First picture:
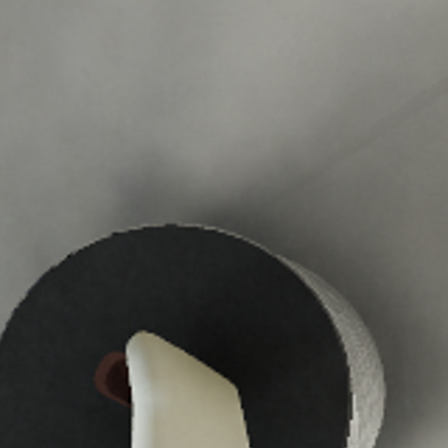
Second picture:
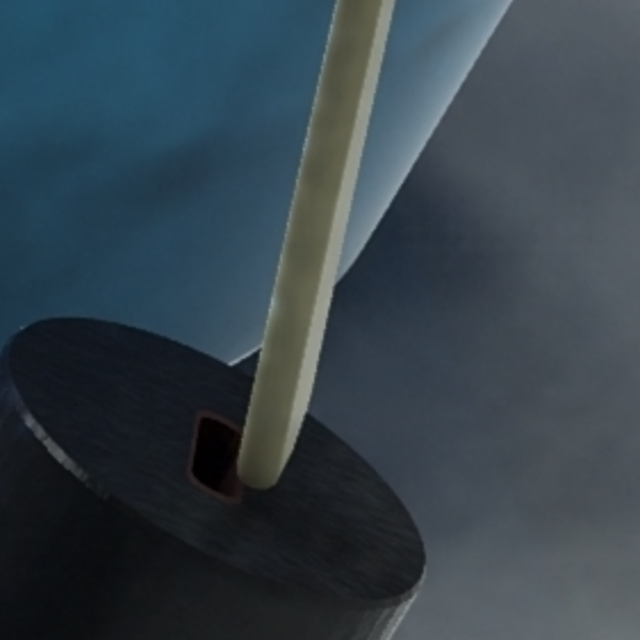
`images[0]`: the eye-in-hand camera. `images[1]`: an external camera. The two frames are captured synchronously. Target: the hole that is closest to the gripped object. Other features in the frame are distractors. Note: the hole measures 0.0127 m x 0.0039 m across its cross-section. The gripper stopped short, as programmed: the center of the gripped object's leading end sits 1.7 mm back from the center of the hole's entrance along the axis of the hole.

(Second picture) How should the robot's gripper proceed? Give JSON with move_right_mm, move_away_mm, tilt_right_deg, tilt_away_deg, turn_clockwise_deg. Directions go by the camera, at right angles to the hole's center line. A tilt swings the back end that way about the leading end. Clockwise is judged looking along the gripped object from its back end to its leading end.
{"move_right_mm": -3.3, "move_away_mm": -0.3, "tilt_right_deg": 14, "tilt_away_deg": 22, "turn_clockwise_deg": -6}
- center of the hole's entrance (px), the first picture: (165, 399)
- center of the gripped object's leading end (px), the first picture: (180, 366)
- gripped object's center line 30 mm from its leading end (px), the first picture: (199, 434)
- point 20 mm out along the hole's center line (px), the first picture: (141, 351)
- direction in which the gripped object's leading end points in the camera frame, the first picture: [0.03, -0.18, 0.98]
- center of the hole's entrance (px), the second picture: (218, 456)
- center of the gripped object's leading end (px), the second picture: (267, 460)
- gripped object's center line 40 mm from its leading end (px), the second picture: (351, 53)
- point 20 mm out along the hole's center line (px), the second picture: (346, 242)
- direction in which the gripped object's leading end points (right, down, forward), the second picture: [-0.19, 0.72, 0.67]
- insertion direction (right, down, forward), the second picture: [-0.50, 0.79, 0.35]
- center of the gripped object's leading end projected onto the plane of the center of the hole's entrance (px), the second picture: (257, 477)
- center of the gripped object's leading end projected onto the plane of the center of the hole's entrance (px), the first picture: (182, 370)
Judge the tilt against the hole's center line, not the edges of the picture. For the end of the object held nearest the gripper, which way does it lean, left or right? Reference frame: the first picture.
right
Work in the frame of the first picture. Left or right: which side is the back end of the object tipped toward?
Right
